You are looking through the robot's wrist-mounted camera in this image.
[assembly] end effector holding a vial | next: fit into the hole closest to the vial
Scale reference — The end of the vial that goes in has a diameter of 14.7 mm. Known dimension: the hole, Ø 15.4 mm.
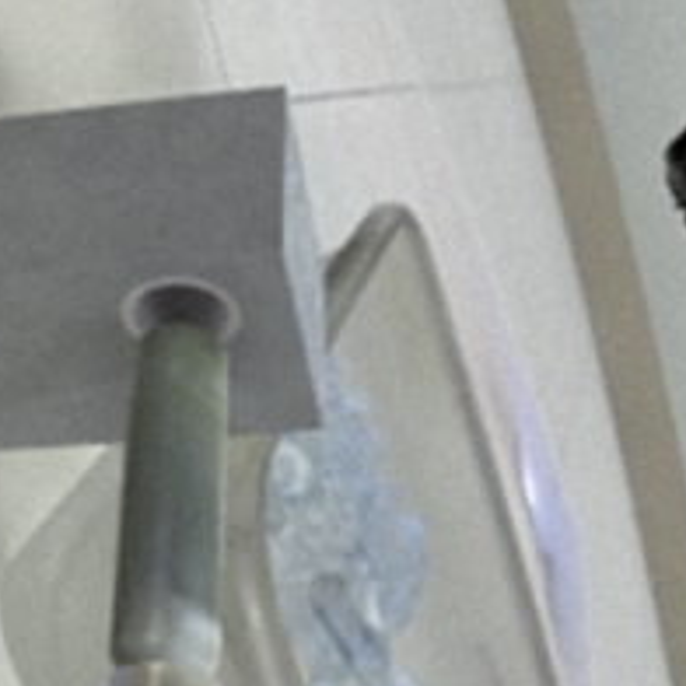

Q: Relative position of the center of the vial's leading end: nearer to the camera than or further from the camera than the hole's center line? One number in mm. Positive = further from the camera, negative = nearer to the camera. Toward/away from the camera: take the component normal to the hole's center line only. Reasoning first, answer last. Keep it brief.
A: Leading end at [180, 350], hole at [181, 316]
Gap along the axis ≈ 5.0 mm
Pushed straight in, it lands at [182, 324]
Its miss has a component of 8.1 px further from the camera
Scale that way ≈ 4.02 px/mm
Offset = 8.1 / 4.02 = 2.0 mm
So: +2.0

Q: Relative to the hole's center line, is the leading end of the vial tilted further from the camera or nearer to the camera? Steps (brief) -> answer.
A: Leading end at [180, 350]
50 mm back along its center line: [164, 645]
If it were straight, that would be at [159, 650]
The difference has a component of 4.7 px nearer to the camera
At about 3.12 px/mm, that's 4.7 / 3.12 = 1.5 mm
Its tail end leans asin(1.5 / 50) = 2° that way, so its leading end points further from the camera
So: further

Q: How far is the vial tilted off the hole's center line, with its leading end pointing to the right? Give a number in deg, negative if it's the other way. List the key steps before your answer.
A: Leading end at [180, 350]
50 mm back along its center line: [164, 645]
If it were straight, that would be at [159, 650]
The difference has a component of 4.4 px to the right
At about 7.59 px/mm, that's 4.4 / 7.59 = 0.6 mm
Its tail end leans asin(0.6 / 50) = 1° that way, so its leading end points to the left
So: -1
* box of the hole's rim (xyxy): [131, 284, 230, 346]
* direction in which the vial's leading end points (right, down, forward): [0.00, -0.75, 0.66]
